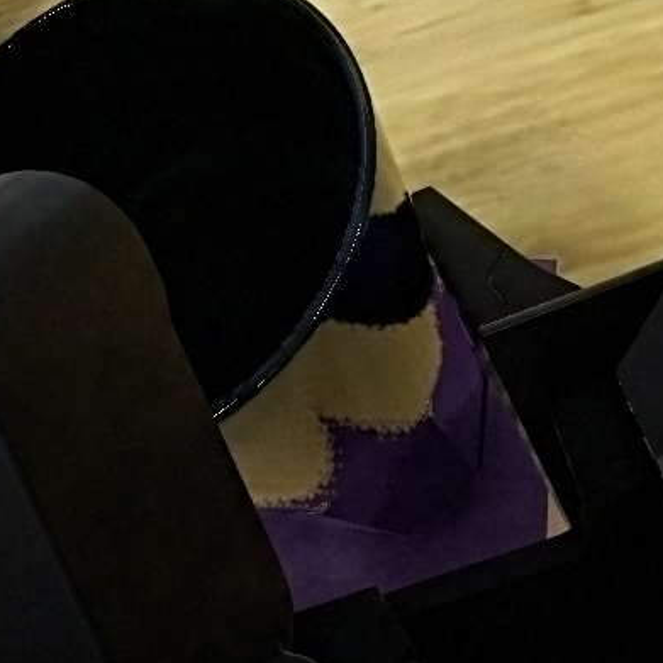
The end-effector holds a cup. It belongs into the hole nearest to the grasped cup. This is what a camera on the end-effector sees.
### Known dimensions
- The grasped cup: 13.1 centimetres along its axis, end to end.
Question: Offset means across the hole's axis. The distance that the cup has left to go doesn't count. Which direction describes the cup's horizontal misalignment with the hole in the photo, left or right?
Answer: Right
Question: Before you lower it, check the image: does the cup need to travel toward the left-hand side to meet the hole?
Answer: Yes
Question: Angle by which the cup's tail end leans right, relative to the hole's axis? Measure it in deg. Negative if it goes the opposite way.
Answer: -3
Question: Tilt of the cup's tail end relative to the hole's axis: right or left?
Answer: Left
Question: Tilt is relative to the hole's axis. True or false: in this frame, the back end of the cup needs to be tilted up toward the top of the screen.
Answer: True
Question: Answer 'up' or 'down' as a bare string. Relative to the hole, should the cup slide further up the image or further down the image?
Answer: up
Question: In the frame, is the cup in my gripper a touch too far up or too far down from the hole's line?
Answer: down
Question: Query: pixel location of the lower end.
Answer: [377, 417]
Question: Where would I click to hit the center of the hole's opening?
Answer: [368, 404]
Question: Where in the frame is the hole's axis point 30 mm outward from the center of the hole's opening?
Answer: [334, 362]
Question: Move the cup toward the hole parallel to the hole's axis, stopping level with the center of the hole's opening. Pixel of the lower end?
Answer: [379, 420]
